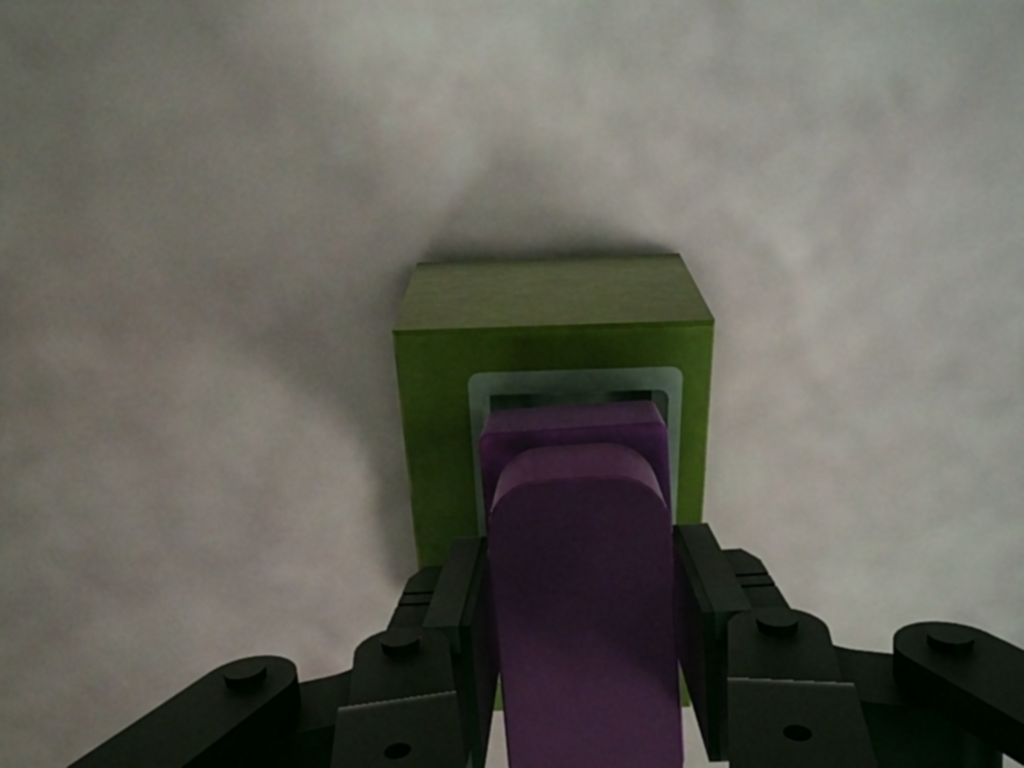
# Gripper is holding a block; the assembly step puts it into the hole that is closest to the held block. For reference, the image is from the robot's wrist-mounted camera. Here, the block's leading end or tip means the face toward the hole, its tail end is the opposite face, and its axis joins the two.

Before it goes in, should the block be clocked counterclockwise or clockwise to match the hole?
clockwise

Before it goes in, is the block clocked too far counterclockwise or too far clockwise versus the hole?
counterclockwise

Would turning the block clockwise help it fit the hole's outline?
Yes.

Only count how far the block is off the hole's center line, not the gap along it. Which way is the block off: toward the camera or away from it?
Toward the camera, 2 mm.

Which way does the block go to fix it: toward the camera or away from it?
Away from the camera, 2 mm.

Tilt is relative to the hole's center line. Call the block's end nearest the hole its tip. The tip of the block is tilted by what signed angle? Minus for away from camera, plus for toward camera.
-15°
